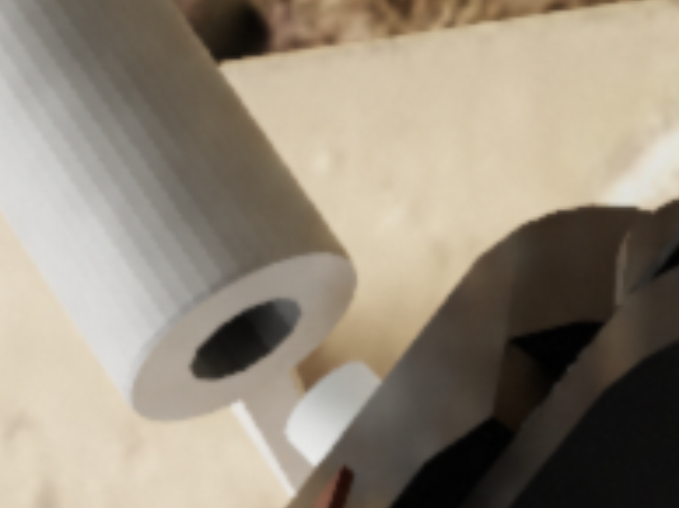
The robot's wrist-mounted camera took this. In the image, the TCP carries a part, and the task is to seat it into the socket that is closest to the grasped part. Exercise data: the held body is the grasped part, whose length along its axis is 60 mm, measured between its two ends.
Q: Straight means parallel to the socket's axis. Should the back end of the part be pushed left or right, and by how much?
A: Left, 10°
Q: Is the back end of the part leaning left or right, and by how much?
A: Right, 10°
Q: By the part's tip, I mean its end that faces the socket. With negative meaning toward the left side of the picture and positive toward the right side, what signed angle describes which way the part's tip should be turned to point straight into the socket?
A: +10°
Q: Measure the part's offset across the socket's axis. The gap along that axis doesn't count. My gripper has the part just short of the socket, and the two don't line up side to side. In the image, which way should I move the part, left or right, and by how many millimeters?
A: Left, 2.3 mm
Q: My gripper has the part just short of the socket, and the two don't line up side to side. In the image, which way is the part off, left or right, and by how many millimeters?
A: Right, 2.3 mm
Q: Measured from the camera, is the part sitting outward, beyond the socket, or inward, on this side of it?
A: Outward
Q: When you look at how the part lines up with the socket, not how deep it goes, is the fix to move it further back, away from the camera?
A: No
